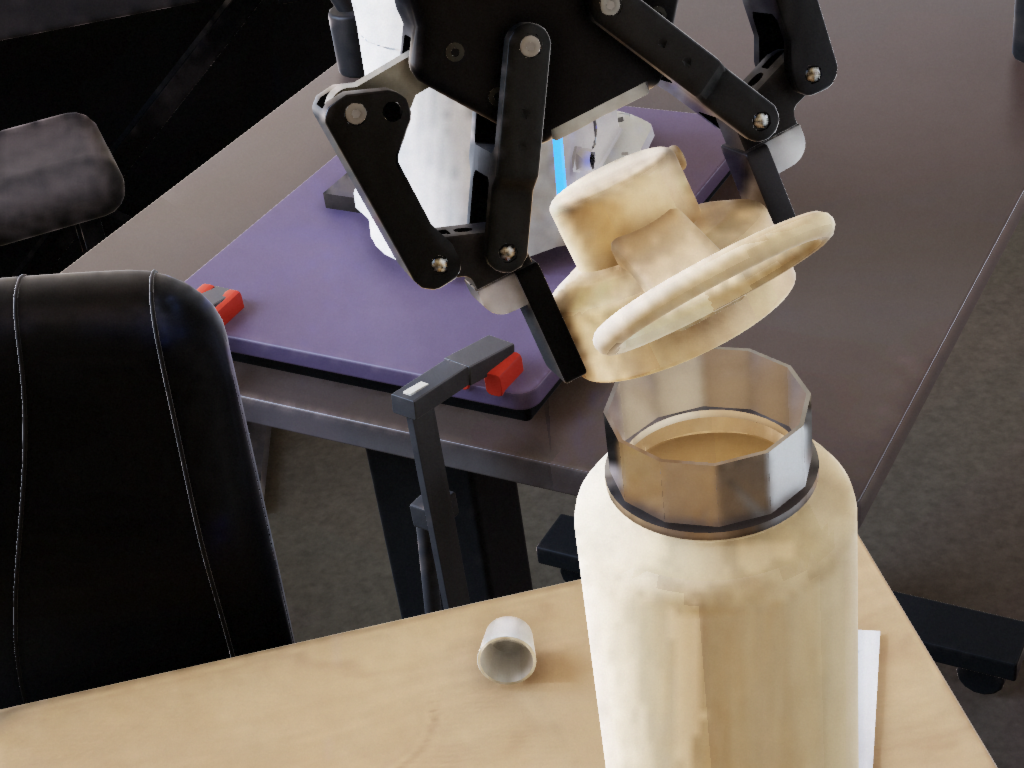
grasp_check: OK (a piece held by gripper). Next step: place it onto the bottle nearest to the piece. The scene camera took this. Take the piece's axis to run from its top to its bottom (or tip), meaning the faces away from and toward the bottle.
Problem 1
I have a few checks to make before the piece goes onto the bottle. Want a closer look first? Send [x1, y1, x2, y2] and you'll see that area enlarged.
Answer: [440, 20, 970, 550]
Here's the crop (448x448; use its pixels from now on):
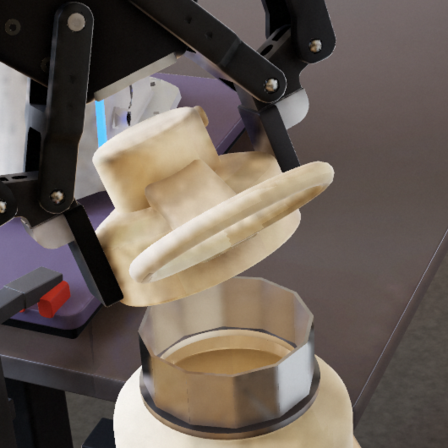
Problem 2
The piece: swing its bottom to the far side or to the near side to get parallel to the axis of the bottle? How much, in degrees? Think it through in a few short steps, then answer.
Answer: If it were straight, the piece would be seen about 58° from end-on
It's seen about 74° from end-on
Its top leans 74 - 58 = 16° to the far side, so its bottom points to the near side
So: far side, 16 deg
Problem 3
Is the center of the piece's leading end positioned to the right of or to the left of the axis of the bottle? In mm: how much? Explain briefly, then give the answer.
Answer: Bottom at [208, 257], bottle at [224, 324]
Gap along the axis ≈ 30.3 mm
Pushed straight on, it lands at [213, 326]
Its miss has a component of 11.2 px left
Scale that way ≈ 2.76 px/mm
Offset = 11.2 / 2.76 = 4.1 mm
So: left, 4.1 mm
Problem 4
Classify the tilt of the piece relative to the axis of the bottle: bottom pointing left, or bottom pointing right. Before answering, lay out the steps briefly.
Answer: Bottom at [208, 257]
30 mm back along its center line: [173, 181]
If it were straight, that would be at [203, 182]
The difference has a component of 30.3 px left
At about 2.93 px/mm, that's 30.3 / 2.93 = 10.3 mm
Its top leans asin(10.3 / 30) = 20° that way, so its bottom points right
So: right
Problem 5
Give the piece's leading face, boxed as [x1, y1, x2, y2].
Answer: [118, 208, 302, 308]
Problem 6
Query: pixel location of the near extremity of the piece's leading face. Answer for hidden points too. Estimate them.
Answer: [201, 292]
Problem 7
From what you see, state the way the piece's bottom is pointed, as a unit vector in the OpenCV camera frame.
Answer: [0.44, 0.86, 0.26]
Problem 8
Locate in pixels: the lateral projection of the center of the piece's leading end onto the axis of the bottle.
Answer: [220, 254]
